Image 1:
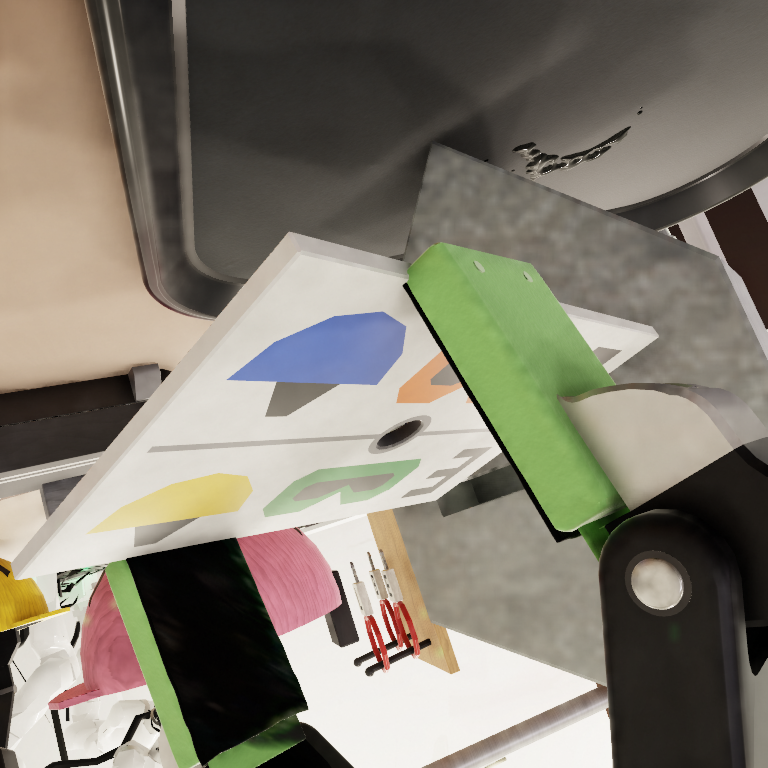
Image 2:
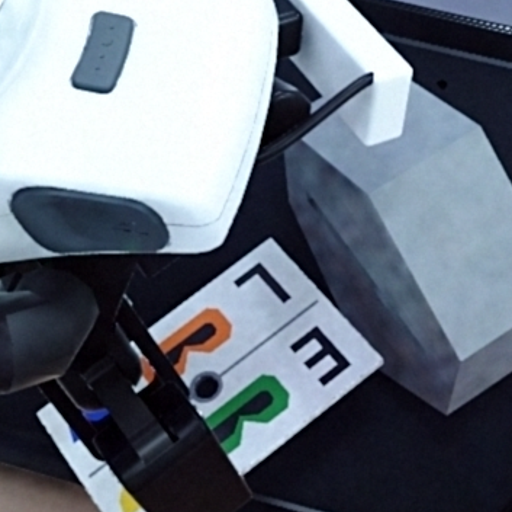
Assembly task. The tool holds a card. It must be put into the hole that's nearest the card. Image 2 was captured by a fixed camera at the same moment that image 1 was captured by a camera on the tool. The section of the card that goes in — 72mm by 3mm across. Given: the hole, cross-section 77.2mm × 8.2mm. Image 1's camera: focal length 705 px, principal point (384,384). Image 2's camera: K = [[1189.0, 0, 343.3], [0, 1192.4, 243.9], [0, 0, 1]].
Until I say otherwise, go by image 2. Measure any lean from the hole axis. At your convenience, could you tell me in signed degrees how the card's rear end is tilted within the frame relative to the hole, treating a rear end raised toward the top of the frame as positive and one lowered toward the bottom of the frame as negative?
-5.4°
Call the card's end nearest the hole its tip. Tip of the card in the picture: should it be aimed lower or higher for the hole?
lower
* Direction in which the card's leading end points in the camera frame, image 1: [0.62, 0.02, 0.78]
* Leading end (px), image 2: (325,297)
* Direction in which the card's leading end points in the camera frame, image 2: [0.78, -0.59, 0.19]
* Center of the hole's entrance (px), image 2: (364,272)
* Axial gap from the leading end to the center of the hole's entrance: 15.3 mm
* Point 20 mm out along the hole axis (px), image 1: (529,469)
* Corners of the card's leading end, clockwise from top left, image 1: (431,490), (650,326), (658,337), (436,500)
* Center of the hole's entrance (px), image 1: (557,460)
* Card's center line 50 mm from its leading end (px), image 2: (218,380)
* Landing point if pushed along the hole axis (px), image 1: (554,418)
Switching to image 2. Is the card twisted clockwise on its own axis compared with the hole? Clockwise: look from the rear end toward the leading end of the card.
No
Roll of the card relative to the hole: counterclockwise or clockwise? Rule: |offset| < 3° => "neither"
Counterclockwise
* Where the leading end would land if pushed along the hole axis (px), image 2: (358,276)
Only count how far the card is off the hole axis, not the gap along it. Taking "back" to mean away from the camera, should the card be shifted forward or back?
forward
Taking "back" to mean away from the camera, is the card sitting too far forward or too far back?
too far back
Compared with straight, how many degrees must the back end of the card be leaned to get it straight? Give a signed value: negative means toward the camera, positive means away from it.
-2.3°
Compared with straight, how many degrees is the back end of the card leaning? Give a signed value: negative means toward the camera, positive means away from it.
+2.3°
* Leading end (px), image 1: (533,422)
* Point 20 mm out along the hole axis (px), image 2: (319,301)
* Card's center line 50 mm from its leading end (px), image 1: (412,427)
